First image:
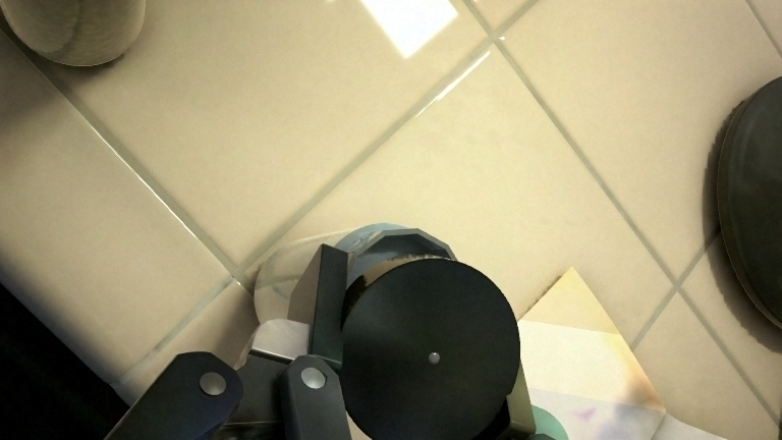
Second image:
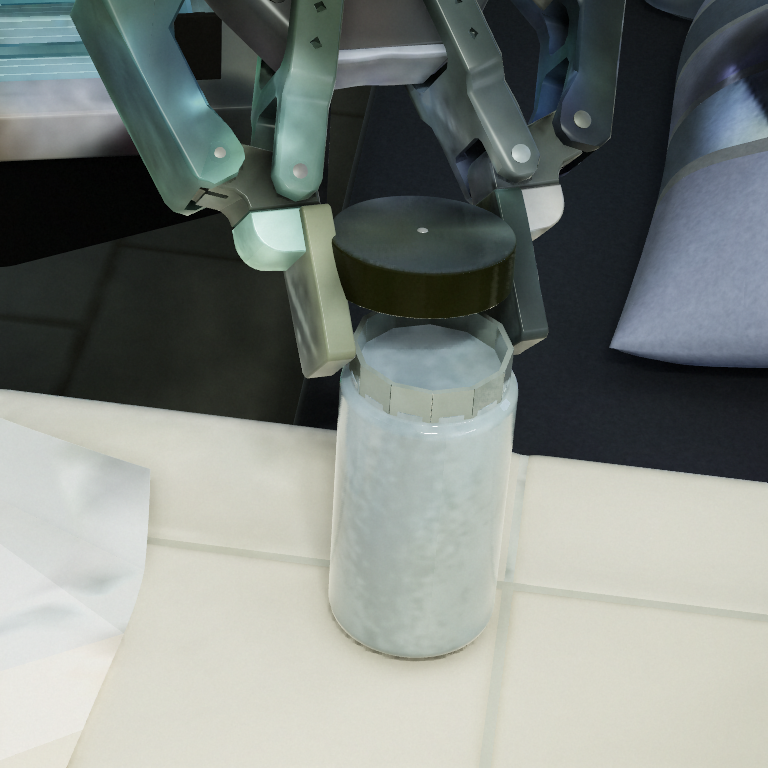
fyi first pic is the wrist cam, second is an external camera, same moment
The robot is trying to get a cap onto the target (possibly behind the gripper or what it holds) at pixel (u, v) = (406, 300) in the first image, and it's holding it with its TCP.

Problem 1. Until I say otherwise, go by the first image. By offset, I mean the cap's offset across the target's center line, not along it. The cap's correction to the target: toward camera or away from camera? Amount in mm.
Away from camera, 2.2 mm.

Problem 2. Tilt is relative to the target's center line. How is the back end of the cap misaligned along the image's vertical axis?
Tilted down

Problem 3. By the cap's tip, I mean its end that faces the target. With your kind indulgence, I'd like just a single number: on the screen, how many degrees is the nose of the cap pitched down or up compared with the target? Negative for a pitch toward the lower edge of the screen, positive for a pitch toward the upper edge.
+9°

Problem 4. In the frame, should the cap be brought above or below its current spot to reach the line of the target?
Above

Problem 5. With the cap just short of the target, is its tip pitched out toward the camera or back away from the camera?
Back away from the camera

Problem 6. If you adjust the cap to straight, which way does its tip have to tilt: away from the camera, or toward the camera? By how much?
Toward the camera, 5 degrees
